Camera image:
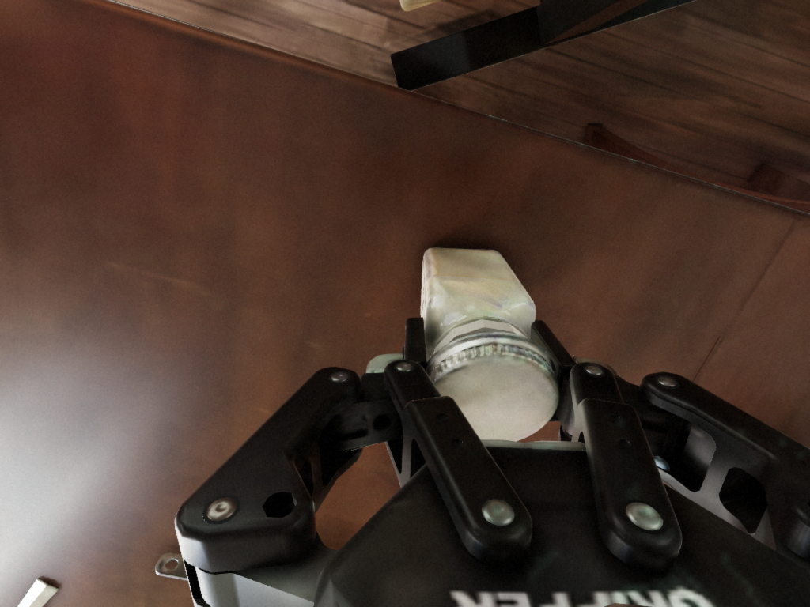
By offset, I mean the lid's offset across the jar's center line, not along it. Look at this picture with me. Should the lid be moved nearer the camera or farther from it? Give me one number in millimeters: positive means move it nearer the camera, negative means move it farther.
-1.8 mm
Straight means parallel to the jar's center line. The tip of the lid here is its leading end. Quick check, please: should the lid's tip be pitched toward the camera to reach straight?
No
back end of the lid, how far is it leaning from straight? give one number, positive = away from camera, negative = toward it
+12°
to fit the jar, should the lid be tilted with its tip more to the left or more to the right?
left
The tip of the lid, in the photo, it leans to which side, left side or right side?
right
